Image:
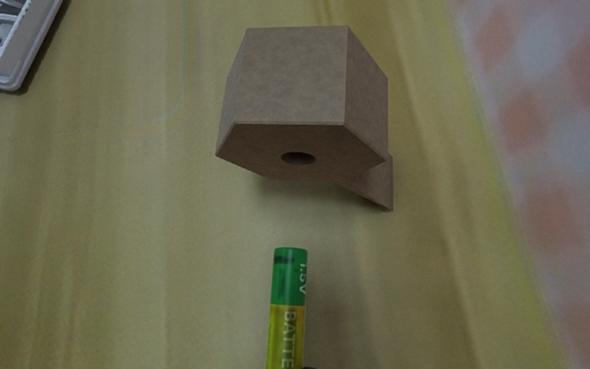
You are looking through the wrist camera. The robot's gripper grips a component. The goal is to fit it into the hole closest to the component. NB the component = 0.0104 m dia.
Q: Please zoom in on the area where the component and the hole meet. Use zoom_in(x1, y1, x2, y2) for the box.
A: zoom_in(130, 9, 490, 369)
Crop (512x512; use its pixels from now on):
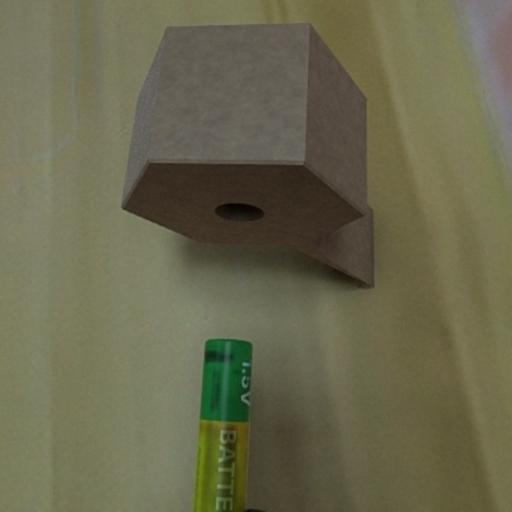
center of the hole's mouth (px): (239, 212)
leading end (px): (229, 341)
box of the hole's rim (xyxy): [214, 203, 264, 221]
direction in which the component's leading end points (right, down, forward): [0.05, -0.95, 0.30]
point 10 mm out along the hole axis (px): (236, 255)
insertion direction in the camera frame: [0.08, -0.96, 0.28]
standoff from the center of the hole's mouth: 28 mm
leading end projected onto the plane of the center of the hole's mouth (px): (238, 217)
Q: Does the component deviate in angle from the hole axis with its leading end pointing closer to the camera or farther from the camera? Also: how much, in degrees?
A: 1.2° farther
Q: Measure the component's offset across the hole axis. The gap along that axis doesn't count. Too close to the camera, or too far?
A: Too far.
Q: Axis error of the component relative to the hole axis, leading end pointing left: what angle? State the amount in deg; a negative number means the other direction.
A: 1.2
